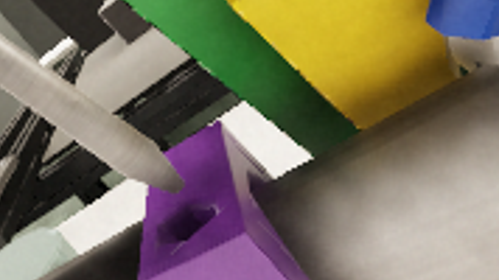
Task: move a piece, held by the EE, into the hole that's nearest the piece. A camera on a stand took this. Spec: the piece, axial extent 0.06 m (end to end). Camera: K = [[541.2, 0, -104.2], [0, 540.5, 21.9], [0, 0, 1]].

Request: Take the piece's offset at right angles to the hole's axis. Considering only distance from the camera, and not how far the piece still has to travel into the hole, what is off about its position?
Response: It is too far from the camera
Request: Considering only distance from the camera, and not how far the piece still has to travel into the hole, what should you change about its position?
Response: Move it closer to the camera
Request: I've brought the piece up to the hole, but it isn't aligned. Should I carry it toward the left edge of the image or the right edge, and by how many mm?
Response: The left edge, 2.1 mm
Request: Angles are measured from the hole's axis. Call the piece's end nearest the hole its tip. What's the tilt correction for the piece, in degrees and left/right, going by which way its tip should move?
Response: 14° left
